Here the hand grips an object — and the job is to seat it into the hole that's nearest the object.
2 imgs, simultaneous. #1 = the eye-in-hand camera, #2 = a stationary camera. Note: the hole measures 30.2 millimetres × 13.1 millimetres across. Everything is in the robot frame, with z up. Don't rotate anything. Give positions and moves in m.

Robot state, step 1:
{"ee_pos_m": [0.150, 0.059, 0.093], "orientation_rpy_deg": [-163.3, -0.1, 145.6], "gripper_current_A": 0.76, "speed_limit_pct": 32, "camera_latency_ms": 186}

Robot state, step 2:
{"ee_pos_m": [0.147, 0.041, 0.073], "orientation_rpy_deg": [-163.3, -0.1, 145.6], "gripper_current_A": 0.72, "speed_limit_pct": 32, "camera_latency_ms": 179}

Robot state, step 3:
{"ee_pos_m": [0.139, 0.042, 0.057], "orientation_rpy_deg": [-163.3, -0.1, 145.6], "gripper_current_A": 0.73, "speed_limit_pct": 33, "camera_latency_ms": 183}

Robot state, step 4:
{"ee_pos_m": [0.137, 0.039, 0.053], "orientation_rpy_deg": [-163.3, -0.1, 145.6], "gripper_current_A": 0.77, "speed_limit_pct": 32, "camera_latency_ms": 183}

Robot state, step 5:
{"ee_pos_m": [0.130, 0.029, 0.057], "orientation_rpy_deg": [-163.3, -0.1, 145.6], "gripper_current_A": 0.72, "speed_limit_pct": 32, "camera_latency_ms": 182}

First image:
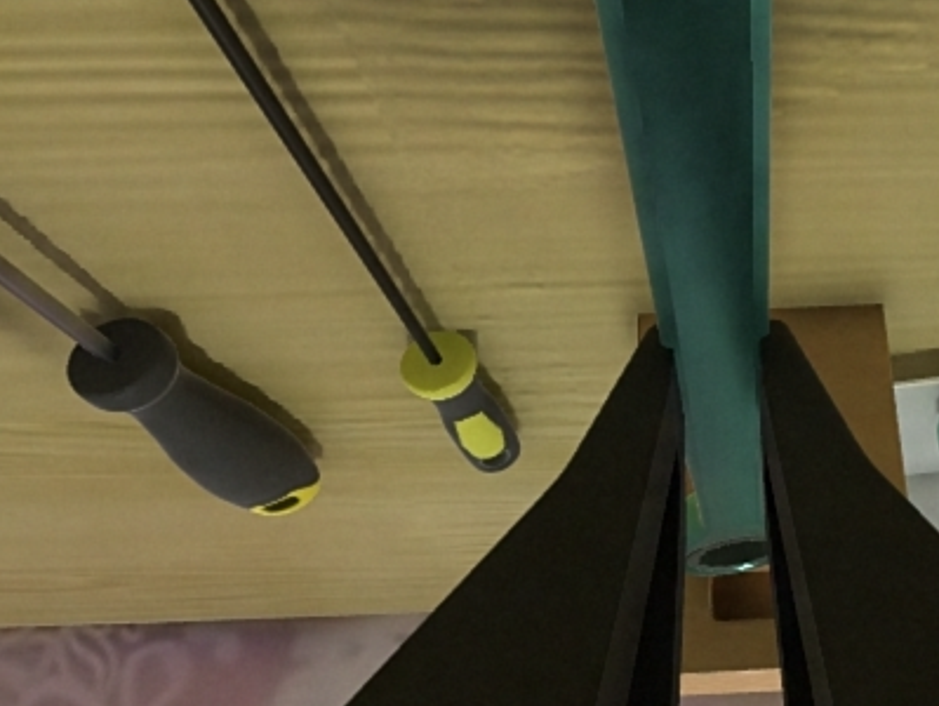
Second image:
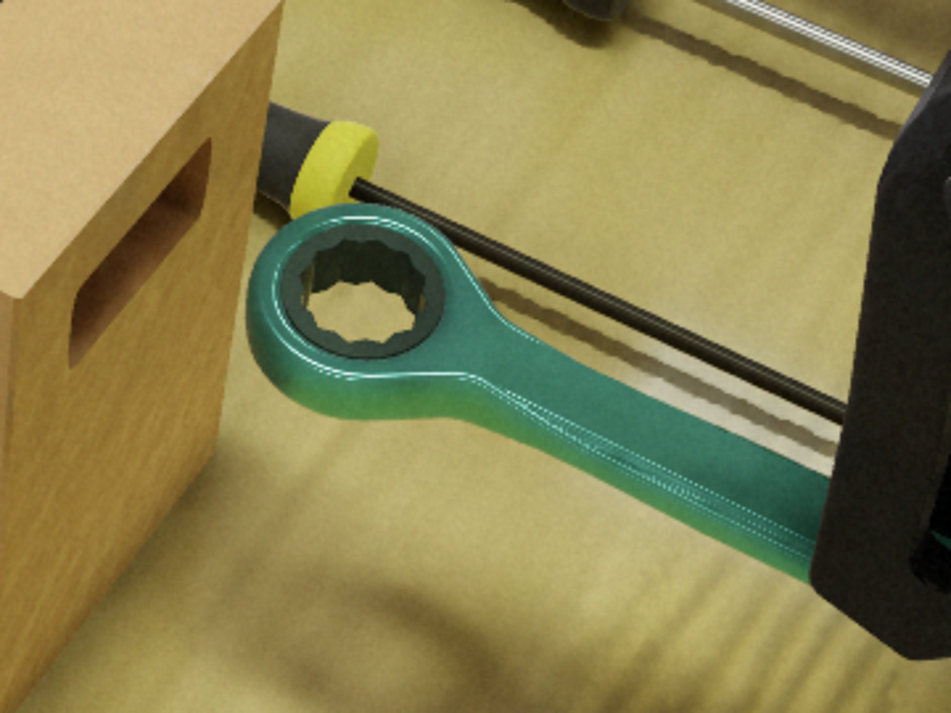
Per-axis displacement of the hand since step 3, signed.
[-0.009, -0.013, 0.000]
